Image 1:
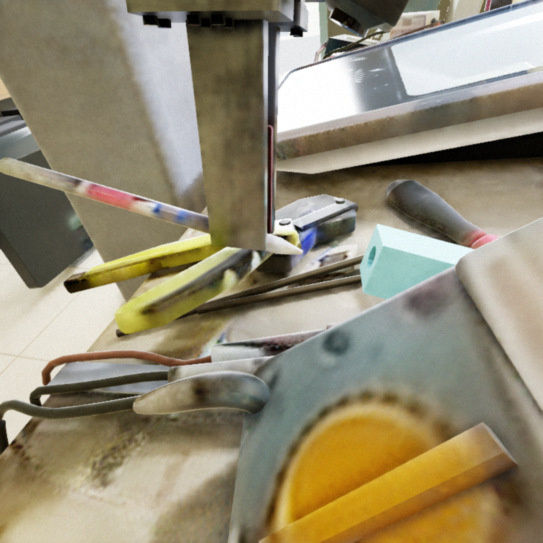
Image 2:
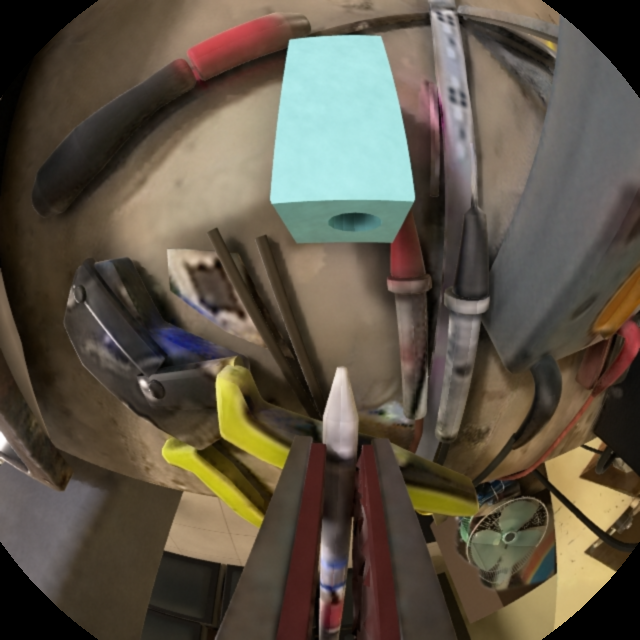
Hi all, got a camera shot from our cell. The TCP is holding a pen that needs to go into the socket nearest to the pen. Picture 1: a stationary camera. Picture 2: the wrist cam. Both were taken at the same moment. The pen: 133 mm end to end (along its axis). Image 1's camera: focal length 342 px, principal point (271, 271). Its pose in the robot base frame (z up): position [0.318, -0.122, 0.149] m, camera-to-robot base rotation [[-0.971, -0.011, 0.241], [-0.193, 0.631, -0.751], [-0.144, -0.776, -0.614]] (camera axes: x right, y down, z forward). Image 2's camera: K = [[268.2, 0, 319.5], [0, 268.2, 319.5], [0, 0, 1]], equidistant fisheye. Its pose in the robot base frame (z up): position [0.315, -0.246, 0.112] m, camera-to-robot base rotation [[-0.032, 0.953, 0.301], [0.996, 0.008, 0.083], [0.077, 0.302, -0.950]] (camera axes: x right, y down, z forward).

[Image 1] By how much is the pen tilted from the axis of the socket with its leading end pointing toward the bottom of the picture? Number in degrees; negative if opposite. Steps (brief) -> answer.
Leading end at (302, 252)
50 mm back along its center line: (189, 219)
If it were straight, that would be at (188, 222)
The difference has a component of 3.0 px toward the top of the picture
At about 2.37 px/mm, that's 3.0 / 2.37 = 1.3 mm
Its rear end leans asin(1.3 / 50) = 1° that way, so its leading end points toward the bottom of the picture
So: 1
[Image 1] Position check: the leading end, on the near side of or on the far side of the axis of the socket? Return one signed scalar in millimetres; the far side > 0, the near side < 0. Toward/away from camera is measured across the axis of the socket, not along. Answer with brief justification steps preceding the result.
Image 1: leading end at (302, 252), socket at (371, 257)
Image 2: leading end at (341, 366), socket at (355, 222)
Let g be the gap along the axis, d the offset away from image 1's camera, and s the offset downward in image 1
s ≈ 5.5 mm
In image 1 it looks 27.2 mm out along the axis: 0.97 g + 0.23 d = 27.2
In image 2 it looks -2.8 mm across the axis (right is positive): -0.92 d + 0.39 s = -2.8
Solving: g = 26.8 mm, d = 5.4 mm
So: 5.4
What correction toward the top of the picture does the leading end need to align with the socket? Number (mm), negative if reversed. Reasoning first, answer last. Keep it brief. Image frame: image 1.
Leading end at (302, 252), socket at (371, 257)
Gap along the axis ≈ 26.7 mm
Pushed straight in, it lands at (364, 269)
Its miss has a component of 13.5 px toward the bottom of the picture
Scale that way ≈ 2.46 px/mm
Offset = 13.5 / 2.46 = 5.5 mm
So: 5.5
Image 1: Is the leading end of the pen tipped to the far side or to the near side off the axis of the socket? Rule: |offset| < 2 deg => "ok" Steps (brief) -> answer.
If it were straight, the pen would be seen about 87° from end-on
It's seen about 87° from end-on
Its rear end leans 87 - 87 = 0°
So: ok
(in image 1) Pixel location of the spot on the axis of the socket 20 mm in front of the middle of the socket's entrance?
(323, 244)
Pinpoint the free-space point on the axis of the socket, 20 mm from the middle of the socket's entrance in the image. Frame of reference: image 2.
(356, 334)
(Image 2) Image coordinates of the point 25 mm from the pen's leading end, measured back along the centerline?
(338, 476)
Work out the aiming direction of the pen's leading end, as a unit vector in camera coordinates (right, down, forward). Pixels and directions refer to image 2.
[0.01, -1.00, 0.05]
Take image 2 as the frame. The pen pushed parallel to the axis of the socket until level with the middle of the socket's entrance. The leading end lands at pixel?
(341, 235)
